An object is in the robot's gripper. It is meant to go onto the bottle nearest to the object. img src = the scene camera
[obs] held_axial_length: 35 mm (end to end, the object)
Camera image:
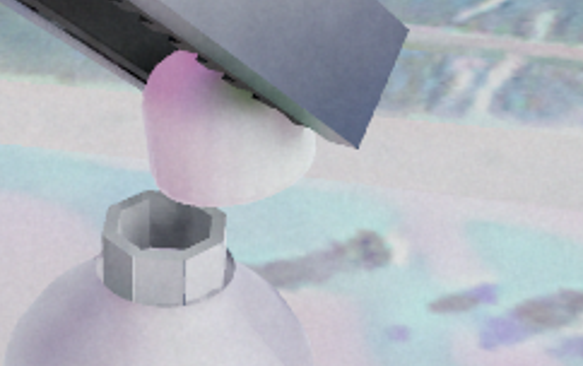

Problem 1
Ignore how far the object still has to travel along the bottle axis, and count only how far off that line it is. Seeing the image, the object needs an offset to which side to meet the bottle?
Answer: The left
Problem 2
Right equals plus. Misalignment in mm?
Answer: 7 mm
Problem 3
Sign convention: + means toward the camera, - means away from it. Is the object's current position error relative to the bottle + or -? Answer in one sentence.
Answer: The error is -.
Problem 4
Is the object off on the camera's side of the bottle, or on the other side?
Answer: the other side
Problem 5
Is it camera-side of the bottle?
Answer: No.
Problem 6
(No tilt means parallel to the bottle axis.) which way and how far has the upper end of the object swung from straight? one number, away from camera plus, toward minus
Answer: -3°
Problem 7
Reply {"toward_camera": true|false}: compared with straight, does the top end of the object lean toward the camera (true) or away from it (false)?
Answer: {"toward_camera": true}
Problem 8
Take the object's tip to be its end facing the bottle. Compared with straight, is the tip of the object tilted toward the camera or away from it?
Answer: The tip is tilted 3° away from the camera.
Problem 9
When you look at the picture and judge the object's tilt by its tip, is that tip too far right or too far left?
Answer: The tip is too far right.
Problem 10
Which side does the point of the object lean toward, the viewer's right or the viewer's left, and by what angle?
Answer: The viewer's right, 8°
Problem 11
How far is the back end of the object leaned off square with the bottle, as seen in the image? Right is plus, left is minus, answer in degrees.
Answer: -8°
